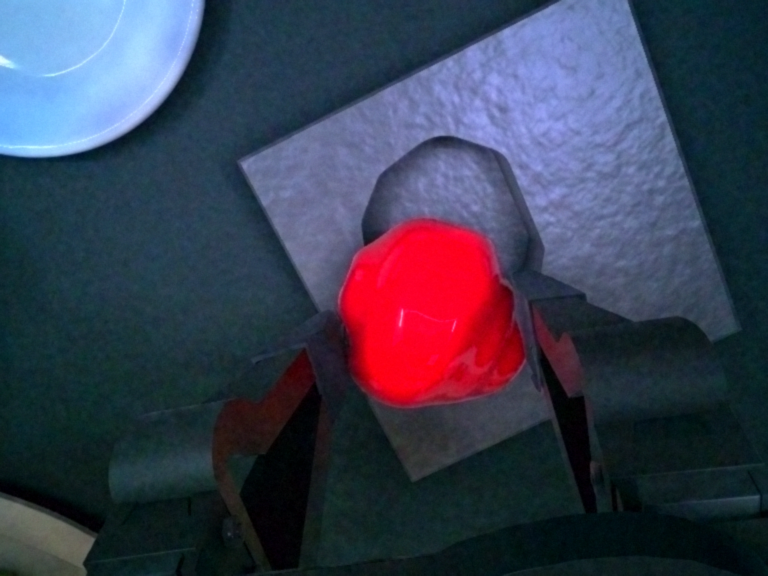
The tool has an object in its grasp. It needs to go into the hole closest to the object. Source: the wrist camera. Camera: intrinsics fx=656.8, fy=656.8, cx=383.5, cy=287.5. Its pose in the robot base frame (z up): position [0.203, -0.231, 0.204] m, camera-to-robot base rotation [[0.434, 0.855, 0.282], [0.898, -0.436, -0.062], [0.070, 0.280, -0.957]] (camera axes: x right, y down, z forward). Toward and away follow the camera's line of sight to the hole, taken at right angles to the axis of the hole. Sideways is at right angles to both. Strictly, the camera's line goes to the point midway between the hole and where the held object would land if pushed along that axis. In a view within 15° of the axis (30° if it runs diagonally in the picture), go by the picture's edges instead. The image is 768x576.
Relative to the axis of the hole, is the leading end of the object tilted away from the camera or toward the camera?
toward
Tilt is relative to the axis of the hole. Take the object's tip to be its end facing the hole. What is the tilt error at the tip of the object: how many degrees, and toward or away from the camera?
5° toward the camera
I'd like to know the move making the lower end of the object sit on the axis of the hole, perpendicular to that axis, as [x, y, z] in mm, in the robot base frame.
[-13.0, 14.2, 0.0]
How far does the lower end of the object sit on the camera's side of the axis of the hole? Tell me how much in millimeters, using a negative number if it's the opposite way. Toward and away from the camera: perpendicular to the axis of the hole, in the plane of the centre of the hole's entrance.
-12
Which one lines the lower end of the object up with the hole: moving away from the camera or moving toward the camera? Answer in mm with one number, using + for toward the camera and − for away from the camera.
12
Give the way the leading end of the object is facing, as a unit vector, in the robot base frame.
[-0.11, 0.21, -0.97]
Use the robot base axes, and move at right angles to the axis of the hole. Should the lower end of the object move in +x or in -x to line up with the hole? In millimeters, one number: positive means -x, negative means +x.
13
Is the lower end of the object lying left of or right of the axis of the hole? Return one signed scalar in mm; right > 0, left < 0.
-15
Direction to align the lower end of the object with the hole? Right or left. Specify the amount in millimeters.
right, 15 mm
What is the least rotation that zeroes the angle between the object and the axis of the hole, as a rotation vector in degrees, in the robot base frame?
[-12, -6, 0]
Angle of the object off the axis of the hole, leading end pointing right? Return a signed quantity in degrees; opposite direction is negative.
13
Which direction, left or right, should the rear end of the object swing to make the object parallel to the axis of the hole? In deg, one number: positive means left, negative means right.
-13
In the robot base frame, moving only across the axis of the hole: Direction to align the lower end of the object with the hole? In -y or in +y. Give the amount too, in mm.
+y, 14 mm
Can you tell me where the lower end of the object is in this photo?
[434, 312]
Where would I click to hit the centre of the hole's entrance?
[453, 237]
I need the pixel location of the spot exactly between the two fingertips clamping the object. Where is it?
[430, 310]
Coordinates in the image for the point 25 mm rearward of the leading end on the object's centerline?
[433, 363]
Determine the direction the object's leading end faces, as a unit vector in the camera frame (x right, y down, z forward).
[0.07, -0.46, 0.89]
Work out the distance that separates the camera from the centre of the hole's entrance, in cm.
19.0 cm
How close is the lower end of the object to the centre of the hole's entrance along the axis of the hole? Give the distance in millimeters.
14 mm
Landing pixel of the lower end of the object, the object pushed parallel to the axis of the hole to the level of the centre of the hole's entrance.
[427, 297]
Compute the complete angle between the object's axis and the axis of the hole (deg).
14°
